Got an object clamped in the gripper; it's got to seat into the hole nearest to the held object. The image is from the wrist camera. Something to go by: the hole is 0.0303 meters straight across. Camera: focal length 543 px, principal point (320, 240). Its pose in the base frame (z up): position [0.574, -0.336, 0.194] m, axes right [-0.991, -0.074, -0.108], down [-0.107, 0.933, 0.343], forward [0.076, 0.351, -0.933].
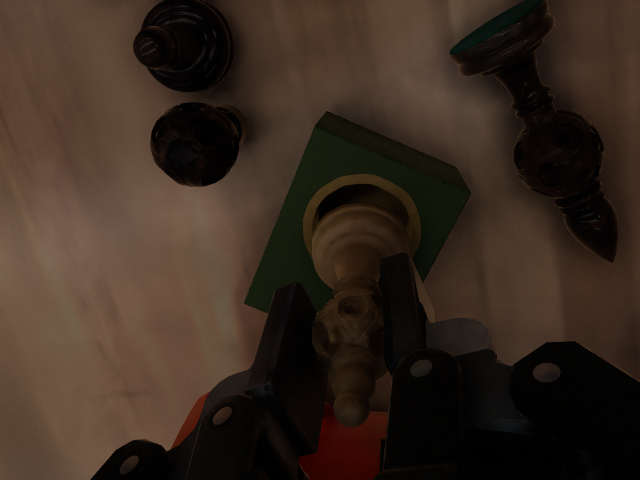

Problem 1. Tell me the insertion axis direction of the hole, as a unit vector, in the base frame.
[0.00, 0.00, -1.00]
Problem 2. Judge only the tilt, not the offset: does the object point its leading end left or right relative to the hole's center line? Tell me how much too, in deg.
1 degree left
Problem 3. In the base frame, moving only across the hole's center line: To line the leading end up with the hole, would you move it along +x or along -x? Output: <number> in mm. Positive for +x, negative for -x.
0.3
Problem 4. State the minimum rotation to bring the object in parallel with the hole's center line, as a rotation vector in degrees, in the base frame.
[9, 1, 0]
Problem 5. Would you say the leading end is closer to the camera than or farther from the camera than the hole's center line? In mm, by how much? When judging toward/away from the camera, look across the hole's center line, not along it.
2.9 mm farther
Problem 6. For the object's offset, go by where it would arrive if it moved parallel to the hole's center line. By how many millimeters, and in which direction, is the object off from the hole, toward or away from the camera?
2.9 mm away from the camera
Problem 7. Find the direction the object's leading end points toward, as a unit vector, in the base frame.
[0.02, -0.16, -0.99]
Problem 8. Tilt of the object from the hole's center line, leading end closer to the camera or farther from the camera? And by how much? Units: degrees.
9 degrees closer
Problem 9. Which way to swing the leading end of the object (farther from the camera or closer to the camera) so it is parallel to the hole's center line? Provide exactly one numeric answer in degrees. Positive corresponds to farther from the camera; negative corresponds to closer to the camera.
9
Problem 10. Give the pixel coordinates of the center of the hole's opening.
(361, 231)
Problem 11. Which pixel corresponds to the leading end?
(360, 243)
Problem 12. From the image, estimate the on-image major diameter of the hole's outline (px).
99
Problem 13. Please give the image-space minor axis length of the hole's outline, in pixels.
92
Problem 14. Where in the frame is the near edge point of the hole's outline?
(366, 182)
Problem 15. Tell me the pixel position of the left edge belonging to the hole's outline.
(311, 225)
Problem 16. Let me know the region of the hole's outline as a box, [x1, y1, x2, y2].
[312, 183, 411, 275]
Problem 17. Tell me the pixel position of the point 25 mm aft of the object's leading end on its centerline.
(357, 291)
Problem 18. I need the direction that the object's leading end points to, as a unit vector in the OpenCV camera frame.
[0.10, -0.49, 0.86]
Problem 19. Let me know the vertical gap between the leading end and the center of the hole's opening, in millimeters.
3.4
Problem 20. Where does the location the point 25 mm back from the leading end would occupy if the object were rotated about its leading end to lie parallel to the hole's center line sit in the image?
(356, 277)
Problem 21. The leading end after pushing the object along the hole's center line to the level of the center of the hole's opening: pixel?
(361, 240)
